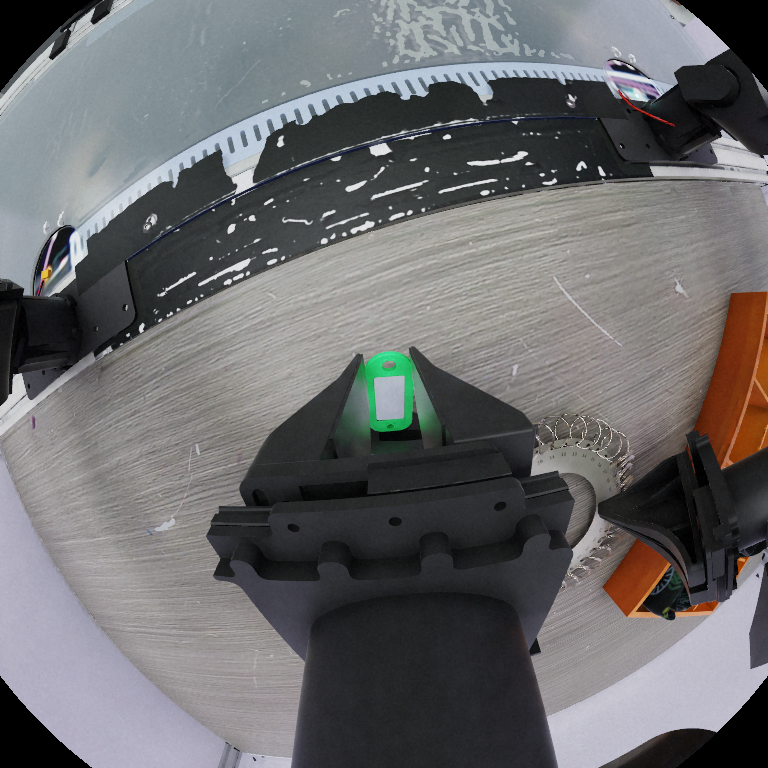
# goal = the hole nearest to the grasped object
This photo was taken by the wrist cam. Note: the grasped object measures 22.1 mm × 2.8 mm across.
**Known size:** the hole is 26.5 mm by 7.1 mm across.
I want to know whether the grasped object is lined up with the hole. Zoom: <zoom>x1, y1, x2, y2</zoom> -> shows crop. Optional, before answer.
<zoom>330, 320, 480, 470</zoom>
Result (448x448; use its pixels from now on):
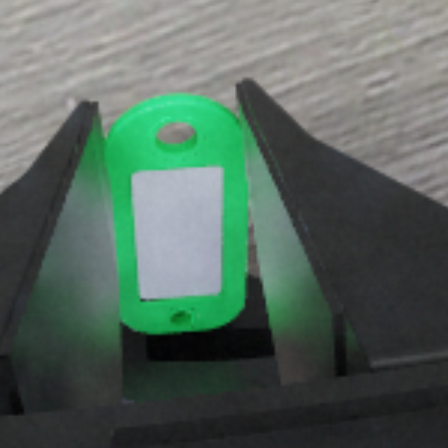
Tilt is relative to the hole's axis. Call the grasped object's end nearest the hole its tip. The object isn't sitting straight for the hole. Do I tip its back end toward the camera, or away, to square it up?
Toward
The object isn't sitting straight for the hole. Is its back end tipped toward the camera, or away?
Away
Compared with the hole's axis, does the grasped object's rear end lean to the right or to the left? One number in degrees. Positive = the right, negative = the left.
-0.6
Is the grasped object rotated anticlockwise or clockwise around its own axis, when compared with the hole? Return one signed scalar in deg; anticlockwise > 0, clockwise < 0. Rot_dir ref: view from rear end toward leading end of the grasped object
+2.6
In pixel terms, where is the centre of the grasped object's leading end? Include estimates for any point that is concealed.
(181, 328)
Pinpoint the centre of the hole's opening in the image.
(219, 344)
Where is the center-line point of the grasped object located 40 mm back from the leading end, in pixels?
(176, 150)
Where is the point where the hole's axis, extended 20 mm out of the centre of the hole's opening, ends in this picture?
(222, 269)
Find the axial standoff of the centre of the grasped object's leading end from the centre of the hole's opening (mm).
5 mm
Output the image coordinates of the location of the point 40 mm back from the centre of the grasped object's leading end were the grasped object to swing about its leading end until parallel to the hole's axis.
(178, 156)
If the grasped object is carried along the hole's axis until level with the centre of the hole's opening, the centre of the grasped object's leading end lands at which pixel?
(181, 346)
